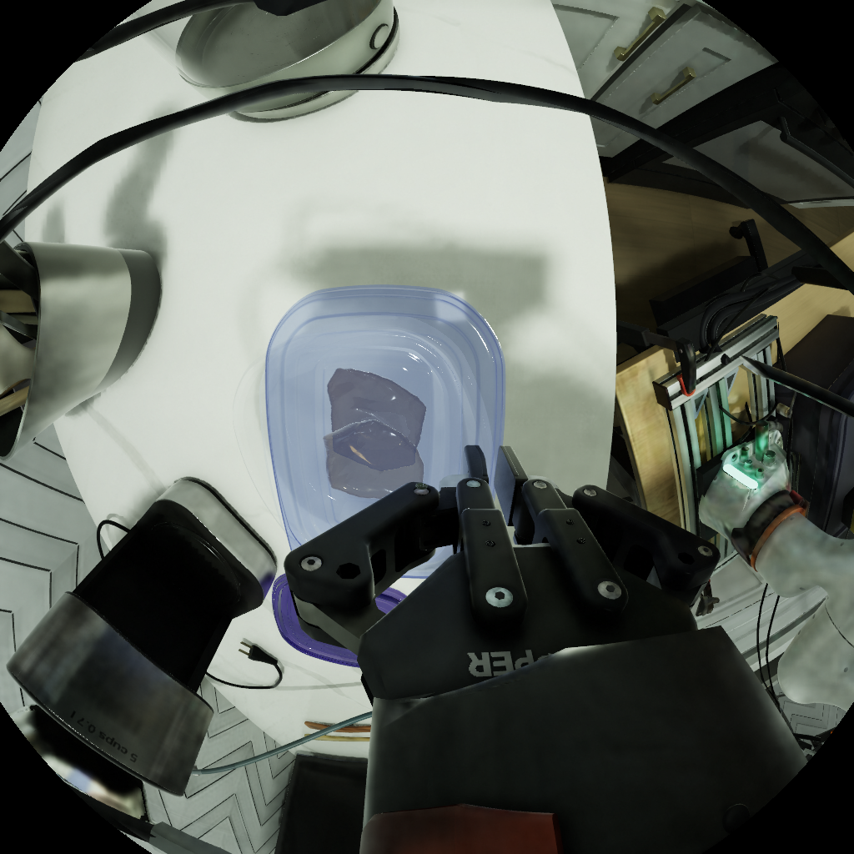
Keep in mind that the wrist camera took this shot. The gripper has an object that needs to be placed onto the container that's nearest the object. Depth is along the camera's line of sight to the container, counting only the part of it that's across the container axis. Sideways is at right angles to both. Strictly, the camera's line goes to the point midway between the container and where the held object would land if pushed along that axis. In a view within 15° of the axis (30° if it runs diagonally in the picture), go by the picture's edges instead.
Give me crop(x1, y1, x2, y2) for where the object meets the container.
crop(90, 170, 560, 640)
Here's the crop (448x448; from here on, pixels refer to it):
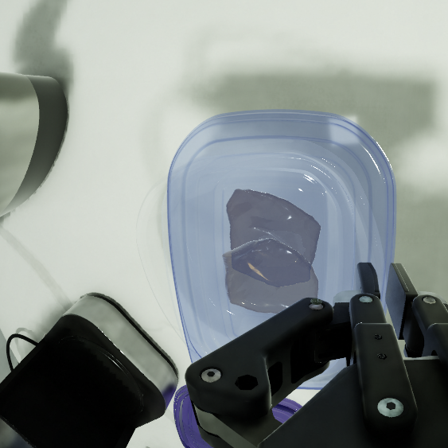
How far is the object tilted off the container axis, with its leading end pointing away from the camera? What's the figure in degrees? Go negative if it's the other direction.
0
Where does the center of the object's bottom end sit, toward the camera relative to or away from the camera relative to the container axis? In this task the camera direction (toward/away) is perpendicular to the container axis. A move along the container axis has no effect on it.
Toward
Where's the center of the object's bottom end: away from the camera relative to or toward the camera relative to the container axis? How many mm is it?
23 mm toward
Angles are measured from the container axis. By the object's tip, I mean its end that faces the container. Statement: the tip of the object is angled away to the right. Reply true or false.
true
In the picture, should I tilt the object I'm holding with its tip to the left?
Yes
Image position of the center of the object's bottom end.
x=274, y=270
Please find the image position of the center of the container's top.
x=254, y=287
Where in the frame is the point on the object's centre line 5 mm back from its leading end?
x=272, y=274
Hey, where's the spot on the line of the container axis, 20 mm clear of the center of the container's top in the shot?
x=247, y=304
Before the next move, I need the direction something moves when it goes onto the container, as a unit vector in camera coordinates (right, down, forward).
[0.01, -0.36, 0.93]
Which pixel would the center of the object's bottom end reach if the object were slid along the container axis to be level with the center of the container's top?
x=278, y=259
